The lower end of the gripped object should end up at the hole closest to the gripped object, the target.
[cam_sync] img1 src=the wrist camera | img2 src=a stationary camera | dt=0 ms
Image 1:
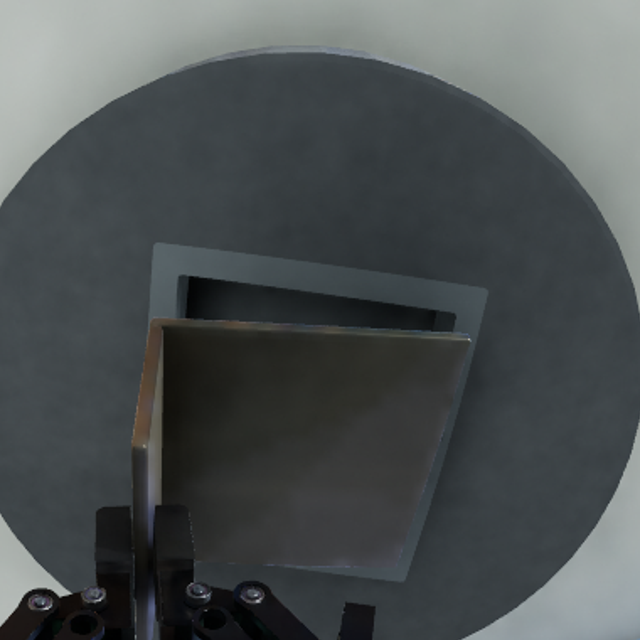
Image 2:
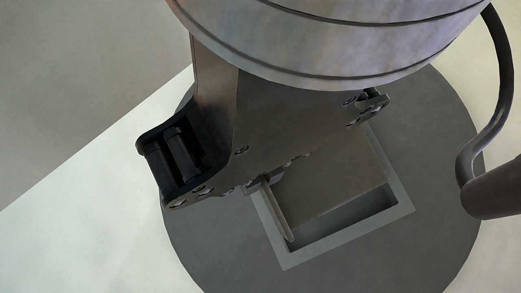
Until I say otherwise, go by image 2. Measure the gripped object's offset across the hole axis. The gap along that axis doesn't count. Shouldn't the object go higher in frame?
No
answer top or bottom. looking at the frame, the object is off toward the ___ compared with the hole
top
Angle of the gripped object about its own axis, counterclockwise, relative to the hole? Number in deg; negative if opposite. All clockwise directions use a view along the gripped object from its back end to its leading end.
2
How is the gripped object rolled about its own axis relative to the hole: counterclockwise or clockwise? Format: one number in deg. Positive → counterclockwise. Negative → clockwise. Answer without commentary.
2
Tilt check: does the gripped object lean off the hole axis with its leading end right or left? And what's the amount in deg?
11° left
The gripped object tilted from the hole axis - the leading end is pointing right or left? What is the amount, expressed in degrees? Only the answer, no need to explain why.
11° left
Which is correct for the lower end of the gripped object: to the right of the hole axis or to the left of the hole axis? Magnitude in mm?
4.7 mm left
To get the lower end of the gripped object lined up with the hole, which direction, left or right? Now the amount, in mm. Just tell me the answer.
4.7 mm right
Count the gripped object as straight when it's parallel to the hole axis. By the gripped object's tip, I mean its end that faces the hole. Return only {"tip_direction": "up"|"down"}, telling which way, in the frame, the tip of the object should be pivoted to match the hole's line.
{"tip_direction": "down"}
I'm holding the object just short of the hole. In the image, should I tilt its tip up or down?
Down
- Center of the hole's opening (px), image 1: (295, 432)
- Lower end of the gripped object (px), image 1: (293, 458)
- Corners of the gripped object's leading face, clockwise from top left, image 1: (150, 315), (469, 331), (395, 561), (150, 551)
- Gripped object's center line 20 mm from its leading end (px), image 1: (297, 520)
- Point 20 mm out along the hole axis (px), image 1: (293, 471)
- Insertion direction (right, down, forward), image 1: [0.21, -0.41, 0.89]
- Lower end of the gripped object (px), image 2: (304, 144)
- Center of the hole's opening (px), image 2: (313, 167)
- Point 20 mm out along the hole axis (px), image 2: (313, 160)
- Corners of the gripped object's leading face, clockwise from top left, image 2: (219, 109), (326, 59), (388, 180), (281, 235)
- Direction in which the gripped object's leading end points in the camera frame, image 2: [-0.05, 0.12, 0.99]
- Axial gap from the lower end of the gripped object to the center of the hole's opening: 27.7 mm
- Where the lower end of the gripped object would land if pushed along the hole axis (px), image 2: (305, 155)
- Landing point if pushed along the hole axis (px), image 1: (296, 403)
